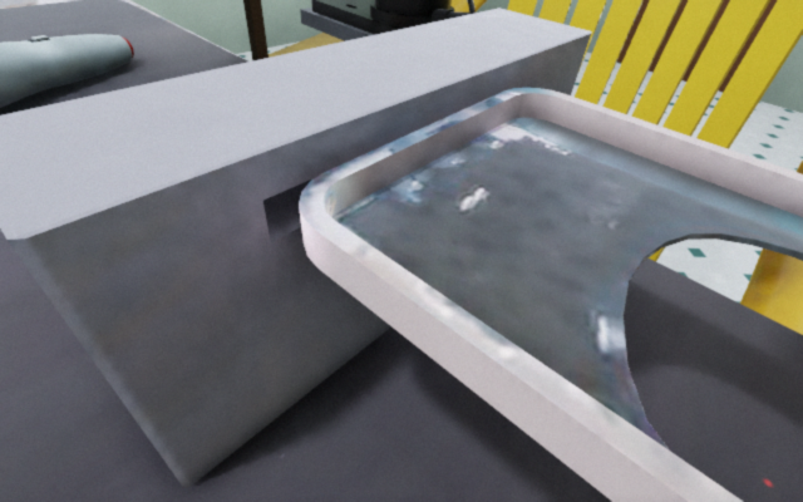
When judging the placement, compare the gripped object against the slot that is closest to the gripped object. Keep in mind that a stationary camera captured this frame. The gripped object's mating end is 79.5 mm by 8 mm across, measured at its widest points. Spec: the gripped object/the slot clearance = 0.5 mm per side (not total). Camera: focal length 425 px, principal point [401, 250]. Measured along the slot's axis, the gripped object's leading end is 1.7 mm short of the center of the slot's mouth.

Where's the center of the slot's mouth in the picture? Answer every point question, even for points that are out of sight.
[422, 148]
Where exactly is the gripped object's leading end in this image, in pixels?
[428, 141]
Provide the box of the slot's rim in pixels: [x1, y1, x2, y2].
[263, 87, 520, 242]
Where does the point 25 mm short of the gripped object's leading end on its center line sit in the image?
[529, 189]
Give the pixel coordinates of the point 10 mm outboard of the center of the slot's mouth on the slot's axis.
[457, 166]
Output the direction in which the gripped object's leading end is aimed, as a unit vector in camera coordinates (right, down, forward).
[-0.73, -0.49, 0.48]
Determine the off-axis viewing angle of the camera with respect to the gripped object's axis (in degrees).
58
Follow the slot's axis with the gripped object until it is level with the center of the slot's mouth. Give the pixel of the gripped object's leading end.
[422, 138]
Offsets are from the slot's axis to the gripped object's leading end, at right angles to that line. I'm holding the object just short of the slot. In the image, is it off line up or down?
up
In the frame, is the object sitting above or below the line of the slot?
Above
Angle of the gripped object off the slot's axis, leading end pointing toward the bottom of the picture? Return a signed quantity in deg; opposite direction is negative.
0
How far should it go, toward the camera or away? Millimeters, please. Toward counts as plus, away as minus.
-1.4 mm
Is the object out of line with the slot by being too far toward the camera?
Yes
